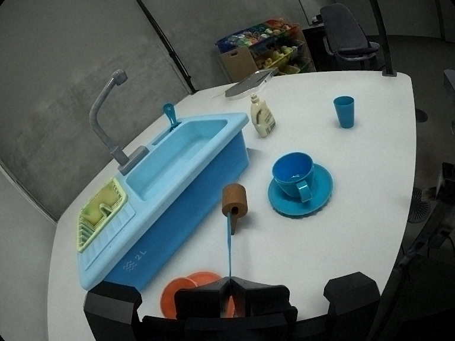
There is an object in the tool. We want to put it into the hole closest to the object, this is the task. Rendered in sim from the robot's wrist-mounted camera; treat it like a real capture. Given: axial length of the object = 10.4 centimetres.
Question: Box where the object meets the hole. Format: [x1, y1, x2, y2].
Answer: [180, 170, 280, 270]
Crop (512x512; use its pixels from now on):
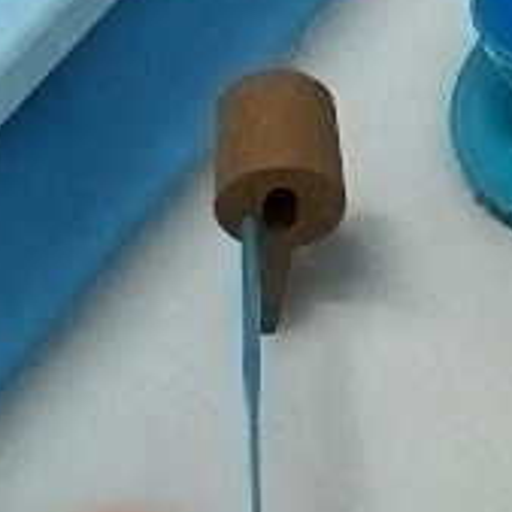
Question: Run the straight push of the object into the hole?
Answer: No. Move the object 8 mm right. Then push it straight in.
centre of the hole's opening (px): [280, 210]
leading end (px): [248, 220]
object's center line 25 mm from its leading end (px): [250, 306]
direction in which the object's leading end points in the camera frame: [-0.01, -0.63, 0.78]
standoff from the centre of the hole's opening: 2 mm
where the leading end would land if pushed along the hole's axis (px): [248, 215]
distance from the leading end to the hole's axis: 8 mm
